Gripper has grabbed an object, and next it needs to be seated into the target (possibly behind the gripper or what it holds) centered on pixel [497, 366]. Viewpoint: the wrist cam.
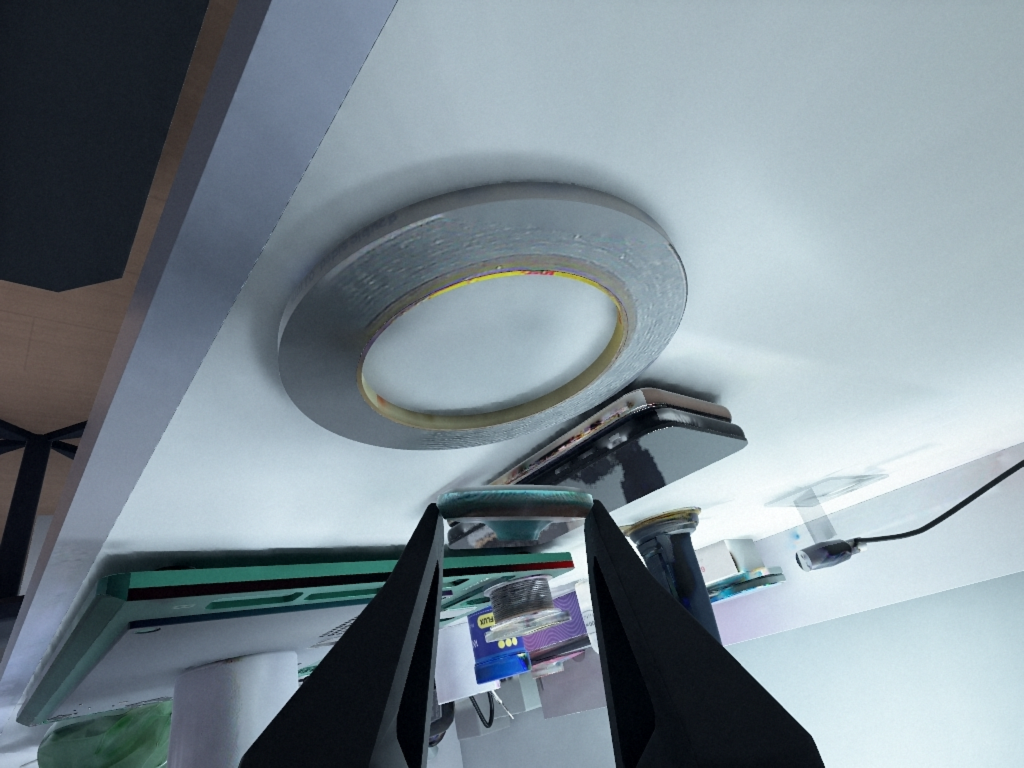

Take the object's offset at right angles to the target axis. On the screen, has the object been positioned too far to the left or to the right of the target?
It has been positioned too far to the left.

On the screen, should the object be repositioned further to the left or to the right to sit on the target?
It should be repositioned further to the right.

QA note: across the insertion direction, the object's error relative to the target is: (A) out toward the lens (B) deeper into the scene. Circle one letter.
B

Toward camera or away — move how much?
9.1 mm toward the camera.

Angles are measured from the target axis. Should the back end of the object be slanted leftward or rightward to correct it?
It should be slanted rightward.

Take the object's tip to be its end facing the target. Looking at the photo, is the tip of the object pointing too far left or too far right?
It's pointing too far right.

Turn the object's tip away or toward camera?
away

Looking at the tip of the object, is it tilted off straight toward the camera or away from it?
Toward
